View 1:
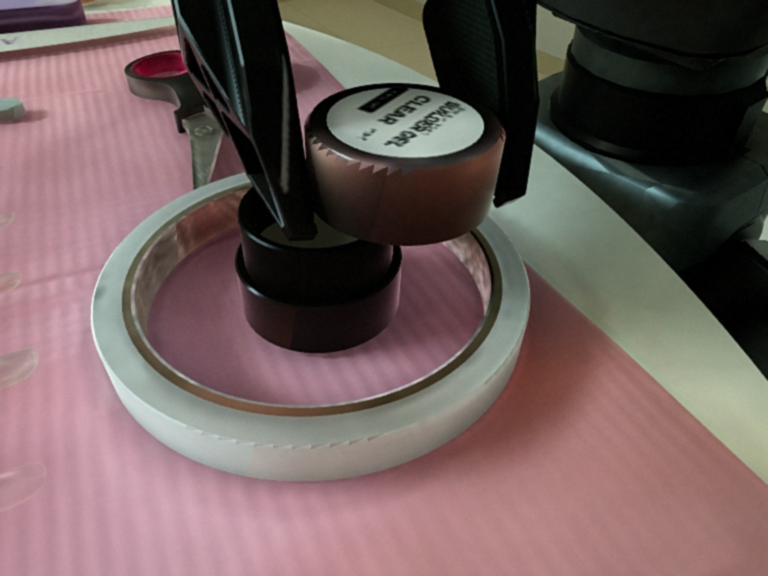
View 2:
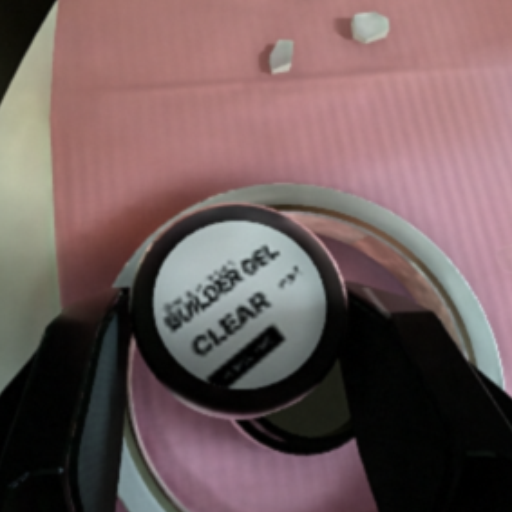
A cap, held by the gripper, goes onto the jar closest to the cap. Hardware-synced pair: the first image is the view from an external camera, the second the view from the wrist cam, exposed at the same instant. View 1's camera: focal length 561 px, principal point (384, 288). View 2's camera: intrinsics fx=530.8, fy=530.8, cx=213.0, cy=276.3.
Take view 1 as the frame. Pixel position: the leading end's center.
(399, 192)
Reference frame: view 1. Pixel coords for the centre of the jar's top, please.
(316, 204)
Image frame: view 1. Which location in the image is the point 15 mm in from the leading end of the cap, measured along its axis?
(404, 122)
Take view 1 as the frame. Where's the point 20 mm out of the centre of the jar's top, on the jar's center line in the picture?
(310, 113)
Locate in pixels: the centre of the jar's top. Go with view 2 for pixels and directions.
(311, 360)
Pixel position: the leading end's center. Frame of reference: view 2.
(234, 321)
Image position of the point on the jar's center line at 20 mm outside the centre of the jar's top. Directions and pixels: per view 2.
(338, 344)
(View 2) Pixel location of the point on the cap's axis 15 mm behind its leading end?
(240, 302)
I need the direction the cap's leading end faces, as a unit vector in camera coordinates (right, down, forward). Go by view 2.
[-0.03, 0.29, 0.96]
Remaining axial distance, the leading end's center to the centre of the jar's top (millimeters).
4.4 mm
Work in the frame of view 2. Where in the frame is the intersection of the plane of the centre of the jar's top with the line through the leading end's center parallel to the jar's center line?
(232, 325)
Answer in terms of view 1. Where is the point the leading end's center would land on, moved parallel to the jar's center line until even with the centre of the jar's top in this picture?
(398, 210)
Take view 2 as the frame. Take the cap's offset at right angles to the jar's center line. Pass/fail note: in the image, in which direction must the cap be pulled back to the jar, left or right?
Right
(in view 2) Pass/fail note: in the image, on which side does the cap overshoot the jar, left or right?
Left
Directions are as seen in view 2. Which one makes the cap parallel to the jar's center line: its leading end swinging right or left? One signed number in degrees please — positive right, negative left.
0
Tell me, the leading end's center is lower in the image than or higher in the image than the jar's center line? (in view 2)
Higher
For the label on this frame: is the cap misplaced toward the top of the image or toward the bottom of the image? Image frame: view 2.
Top
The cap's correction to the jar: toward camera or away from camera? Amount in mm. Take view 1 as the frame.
Away from camera, 2.3 mm.
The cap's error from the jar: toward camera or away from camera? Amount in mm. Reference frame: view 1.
Toward camera, 2.3 mm.
